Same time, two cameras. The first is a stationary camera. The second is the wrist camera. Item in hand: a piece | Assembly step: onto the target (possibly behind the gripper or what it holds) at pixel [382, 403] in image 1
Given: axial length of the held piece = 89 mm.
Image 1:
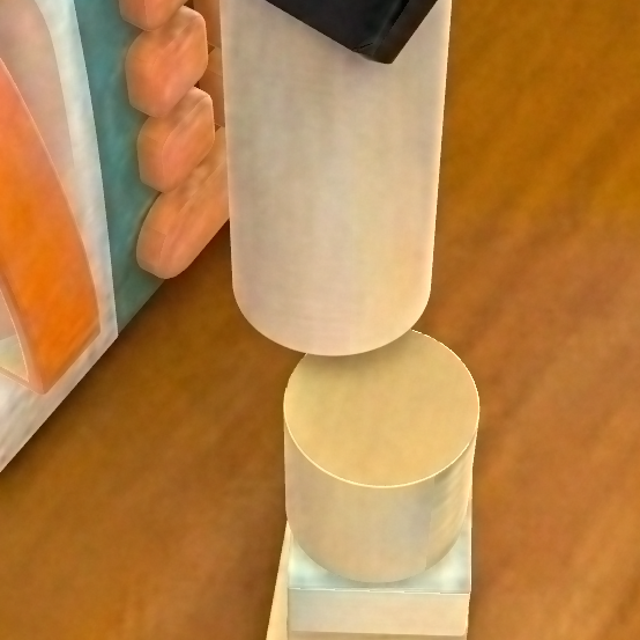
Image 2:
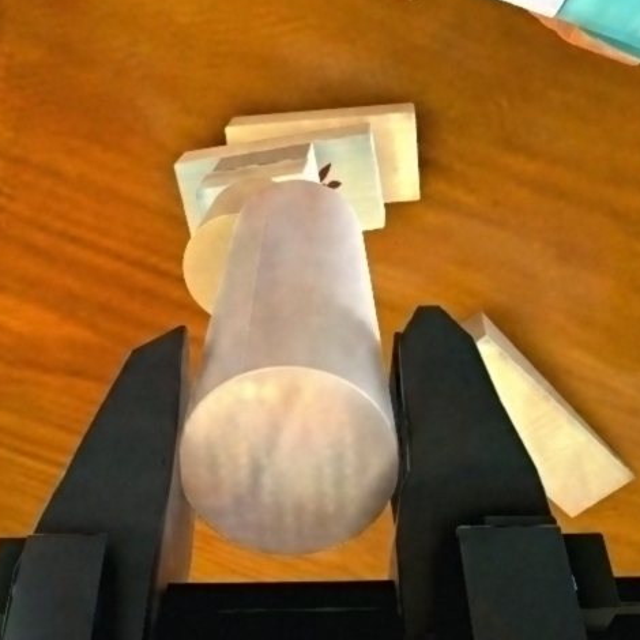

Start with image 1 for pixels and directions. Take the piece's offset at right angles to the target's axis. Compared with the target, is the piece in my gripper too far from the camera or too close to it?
It's too far from the camera.
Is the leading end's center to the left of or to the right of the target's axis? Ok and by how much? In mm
8.1 mm left
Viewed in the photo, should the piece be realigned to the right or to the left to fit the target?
Right
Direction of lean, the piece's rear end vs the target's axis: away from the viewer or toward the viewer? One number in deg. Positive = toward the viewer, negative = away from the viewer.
-5
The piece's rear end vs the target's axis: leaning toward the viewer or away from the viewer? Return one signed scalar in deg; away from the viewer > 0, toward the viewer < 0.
5
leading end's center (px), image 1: (332, 282)
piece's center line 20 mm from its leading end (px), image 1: (333, 188)
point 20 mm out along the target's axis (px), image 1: (386, 324)
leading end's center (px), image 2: (297, 241)
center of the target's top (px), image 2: (242, 271)
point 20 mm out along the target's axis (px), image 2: (228, 306)
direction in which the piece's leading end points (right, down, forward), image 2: [0.01, -0.35, 0.94]
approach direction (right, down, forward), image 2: [0.09, -0.36, 0.93]
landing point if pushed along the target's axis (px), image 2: (300, 229)
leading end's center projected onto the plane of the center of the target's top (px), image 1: (331, 314)
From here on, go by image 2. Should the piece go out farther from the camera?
Yes
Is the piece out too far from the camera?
No
